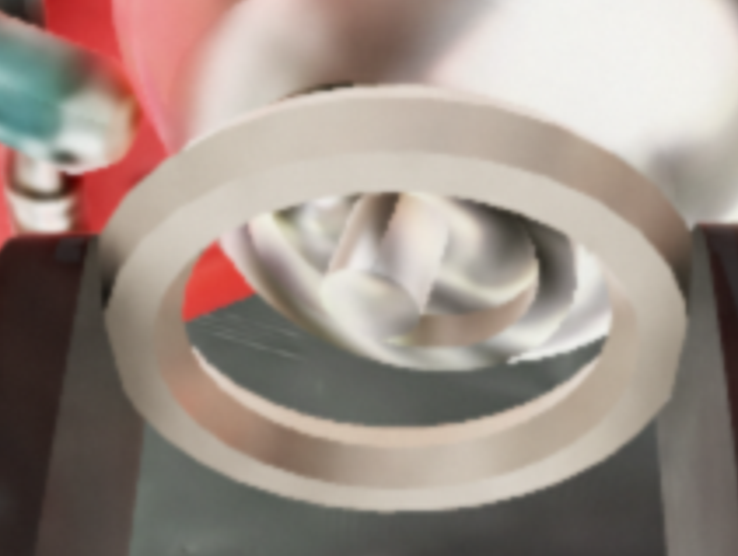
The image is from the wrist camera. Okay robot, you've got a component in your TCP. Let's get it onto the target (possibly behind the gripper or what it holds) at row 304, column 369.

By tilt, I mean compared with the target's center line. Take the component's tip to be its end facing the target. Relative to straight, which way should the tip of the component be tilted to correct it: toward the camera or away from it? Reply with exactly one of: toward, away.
toward
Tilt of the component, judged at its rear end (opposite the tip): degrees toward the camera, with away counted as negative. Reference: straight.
4°
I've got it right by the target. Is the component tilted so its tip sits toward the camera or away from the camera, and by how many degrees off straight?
Tip away from the camera, 4°
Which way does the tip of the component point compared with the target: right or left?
Left
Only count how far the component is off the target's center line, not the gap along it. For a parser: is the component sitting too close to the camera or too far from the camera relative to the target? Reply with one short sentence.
It is too close to the camera.
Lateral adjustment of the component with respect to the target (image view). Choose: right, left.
Left
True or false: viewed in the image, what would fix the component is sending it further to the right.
False
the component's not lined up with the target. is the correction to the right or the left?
to the left
